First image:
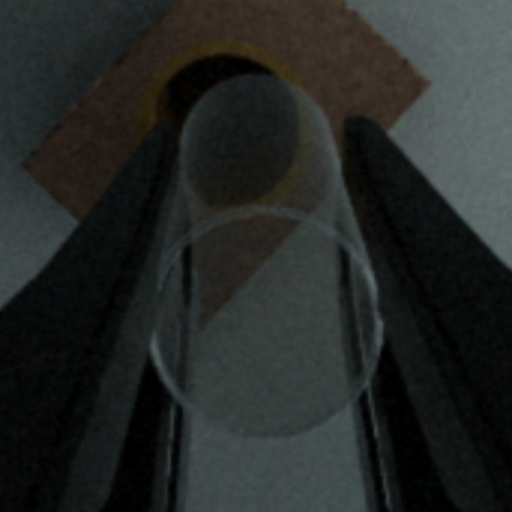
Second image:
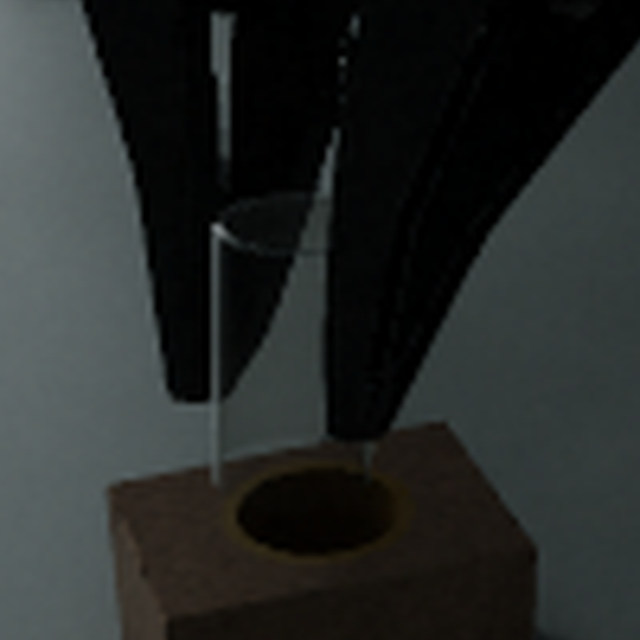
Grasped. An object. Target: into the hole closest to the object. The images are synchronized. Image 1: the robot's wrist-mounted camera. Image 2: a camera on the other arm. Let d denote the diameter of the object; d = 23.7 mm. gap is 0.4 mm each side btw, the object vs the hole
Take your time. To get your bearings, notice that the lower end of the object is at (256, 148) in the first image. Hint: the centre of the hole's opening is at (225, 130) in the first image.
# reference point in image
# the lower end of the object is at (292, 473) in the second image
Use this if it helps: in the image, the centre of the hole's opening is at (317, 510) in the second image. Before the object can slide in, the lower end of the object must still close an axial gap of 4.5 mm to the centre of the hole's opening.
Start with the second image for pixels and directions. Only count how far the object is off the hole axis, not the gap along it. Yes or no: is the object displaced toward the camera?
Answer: No

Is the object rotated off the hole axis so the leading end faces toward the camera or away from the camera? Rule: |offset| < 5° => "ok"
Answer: ok

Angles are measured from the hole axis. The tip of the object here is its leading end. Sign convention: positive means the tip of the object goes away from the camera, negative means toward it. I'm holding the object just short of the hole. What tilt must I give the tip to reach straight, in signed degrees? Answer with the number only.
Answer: 2.9

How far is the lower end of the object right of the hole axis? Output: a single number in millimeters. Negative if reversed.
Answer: -3.6

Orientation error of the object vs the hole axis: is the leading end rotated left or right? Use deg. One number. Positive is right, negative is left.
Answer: -2.0

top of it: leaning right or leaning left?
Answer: right
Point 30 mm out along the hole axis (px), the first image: (219, 213)
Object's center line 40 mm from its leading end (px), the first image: (264, 322)
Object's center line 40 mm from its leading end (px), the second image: (294, 224)
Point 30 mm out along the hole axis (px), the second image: (312, 332)
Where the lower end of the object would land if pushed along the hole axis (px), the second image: (293, 498)
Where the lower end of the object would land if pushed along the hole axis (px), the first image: (255, 138)
